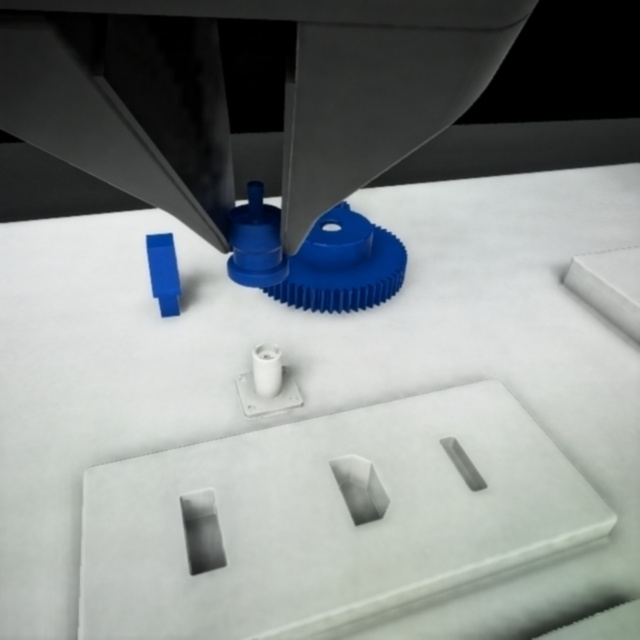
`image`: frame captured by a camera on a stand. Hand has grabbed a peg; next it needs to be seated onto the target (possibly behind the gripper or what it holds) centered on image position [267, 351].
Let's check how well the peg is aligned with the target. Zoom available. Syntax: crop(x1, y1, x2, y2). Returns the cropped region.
crop(80, 170, 430, 520)
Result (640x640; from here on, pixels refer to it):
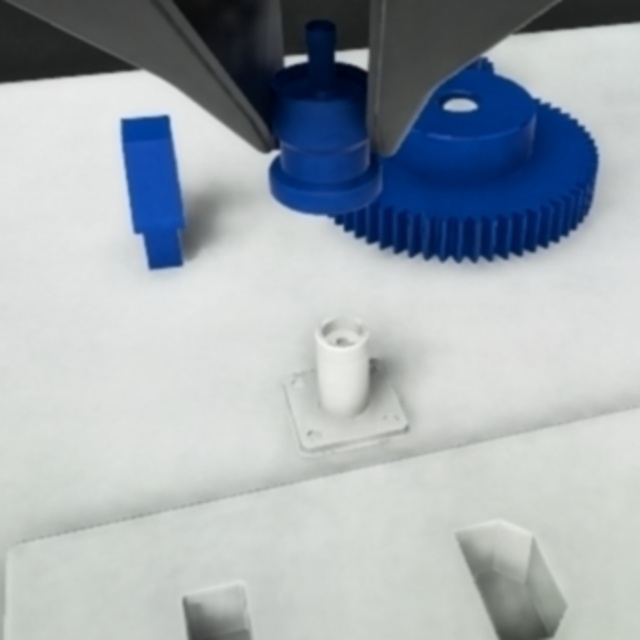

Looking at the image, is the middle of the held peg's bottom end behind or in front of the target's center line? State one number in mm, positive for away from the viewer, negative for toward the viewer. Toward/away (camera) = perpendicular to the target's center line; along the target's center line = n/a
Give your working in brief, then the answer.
Lower end at (326, 188), target at (342, 331)
Gap along the axis ≈ 32.2 mm
Pushed straight on, it lands at (332, 374)
Its miss has a component of 42.9 px toward the viewer
Scale that way ≈ 4.36 px/mm
Offset = 42.9 / 4.36 = 9.8 mm
So: -9.8

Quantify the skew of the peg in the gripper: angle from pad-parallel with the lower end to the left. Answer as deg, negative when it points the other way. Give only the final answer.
0

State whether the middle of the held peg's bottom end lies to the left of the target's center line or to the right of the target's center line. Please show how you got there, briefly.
Lower end at (326, 188), target at (342, 331)
Gap along the axis ≈ 32.2 mm
Pushed straight on, it lands at (332, 374)
Its miss has a component of 10.7 px to the left
Scale that way ≈ 6.62 px/mm
Offset = 10.7 / 6.62 = 1.6 mm
So: left

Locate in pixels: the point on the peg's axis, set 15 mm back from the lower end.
(322, 78)

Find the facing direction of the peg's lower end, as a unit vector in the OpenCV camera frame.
[-0.03, 0.82, 0.57]

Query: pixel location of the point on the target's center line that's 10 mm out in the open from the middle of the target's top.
(340, 280)

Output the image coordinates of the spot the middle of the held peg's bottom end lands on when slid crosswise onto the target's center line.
(337, 150)
